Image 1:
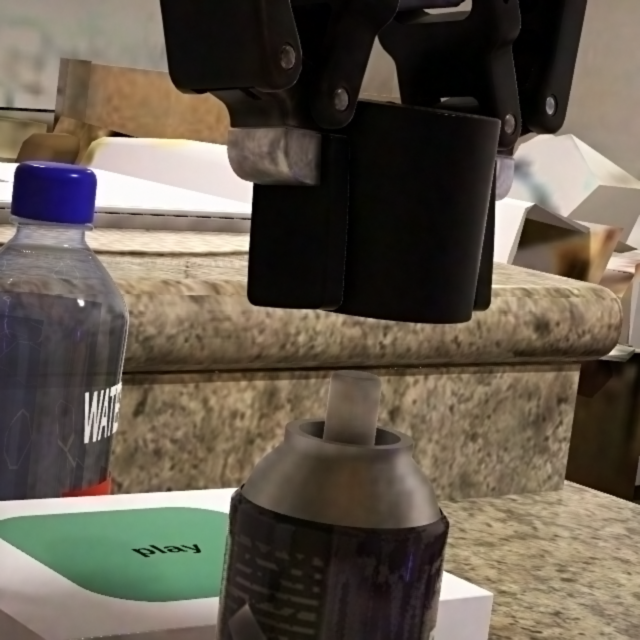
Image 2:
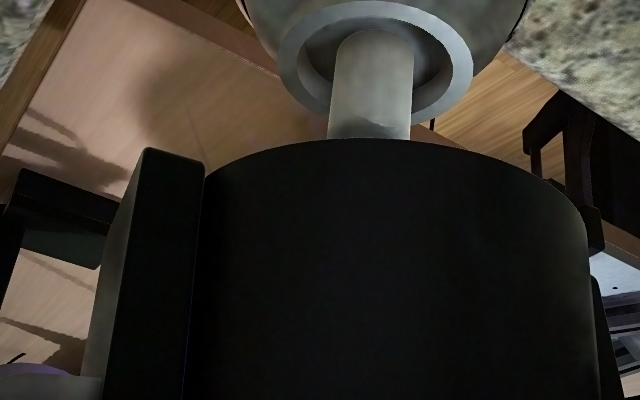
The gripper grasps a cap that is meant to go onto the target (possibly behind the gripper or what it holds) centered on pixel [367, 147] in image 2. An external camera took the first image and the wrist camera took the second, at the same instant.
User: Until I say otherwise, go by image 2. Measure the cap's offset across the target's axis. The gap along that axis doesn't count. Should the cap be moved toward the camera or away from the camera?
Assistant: away from the camera
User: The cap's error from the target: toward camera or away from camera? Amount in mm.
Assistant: Toward camera, 1.6 mm.
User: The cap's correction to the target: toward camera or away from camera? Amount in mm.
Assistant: Away from camera, 1.6 mm.
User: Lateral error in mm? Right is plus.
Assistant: 2.6 mm
